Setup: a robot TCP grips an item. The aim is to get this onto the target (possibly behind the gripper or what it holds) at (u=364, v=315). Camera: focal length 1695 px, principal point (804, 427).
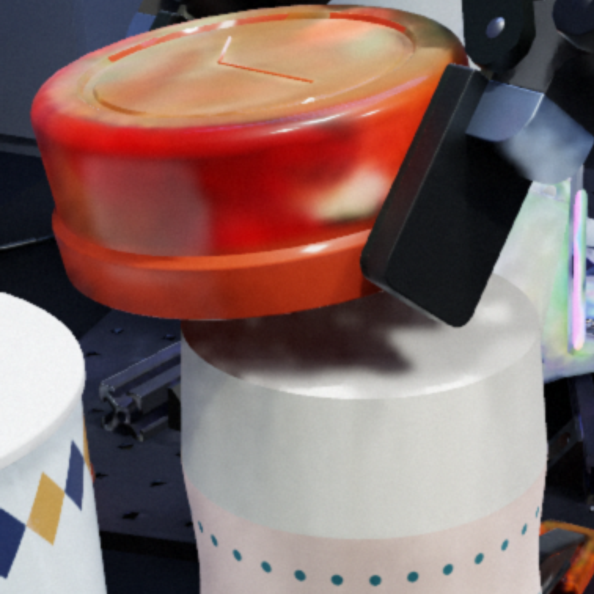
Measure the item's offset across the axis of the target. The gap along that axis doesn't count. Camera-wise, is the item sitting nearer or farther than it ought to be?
farther

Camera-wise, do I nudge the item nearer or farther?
nearer

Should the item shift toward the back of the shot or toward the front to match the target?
Toward the front

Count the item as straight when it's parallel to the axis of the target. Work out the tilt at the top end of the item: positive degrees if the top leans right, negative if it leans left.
-8.4°

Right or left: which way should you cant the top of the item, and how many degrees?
Right, 8.4 degrees

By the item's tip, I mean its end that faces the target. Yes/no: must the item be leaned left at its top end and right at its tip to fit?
no

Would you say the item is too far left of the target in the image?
Yes
